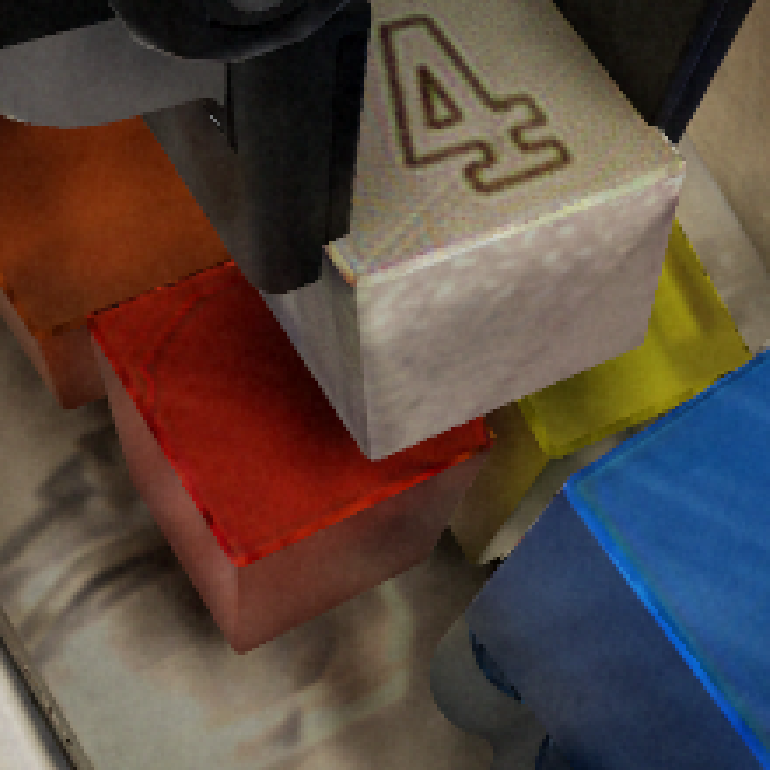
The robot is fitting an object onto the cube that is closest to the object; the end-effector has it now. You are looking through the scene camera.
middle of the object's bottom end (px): (438, 289)
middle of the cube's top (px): (302, 380)
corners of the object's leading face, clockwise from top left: (216, 228), (495, 137), (646, 347), (370, 467)
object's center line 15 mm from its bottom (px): (438, 189)
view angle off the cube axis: 20°
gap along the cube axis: 12 mm
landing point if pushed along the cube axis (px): (423, 335)
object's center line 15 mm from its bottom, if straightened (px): (459, 221)
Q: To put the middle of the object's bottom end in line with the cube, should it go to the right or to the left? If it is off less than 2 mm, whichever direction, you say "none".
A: left
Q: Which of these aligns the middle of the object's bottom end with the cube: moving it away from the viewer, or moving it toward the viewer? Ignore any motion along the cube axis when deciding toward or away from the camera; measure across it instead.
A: toward
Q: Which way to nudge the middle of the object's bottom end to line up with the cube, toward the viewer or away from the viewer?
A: toward
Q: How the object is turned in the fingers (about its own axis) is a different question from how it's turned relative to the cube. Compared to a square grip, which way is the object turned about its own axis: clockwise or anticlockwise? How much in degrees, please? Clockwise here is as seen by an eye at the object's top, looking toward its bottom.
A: 1° clockwise
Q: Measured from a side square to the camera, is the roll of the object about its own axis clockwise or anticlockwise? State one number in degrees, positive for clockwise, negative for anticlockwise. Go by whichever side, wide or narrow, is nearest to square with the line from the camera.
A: -29
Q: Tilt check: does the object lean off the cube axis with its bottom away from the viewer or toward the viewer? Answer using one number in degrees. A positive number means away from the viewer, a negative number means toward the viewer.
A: -11
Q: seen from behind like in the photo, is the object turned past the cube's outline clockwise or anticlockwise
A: clockwise
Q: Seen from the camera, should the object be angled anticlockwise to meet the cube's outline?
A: Yes
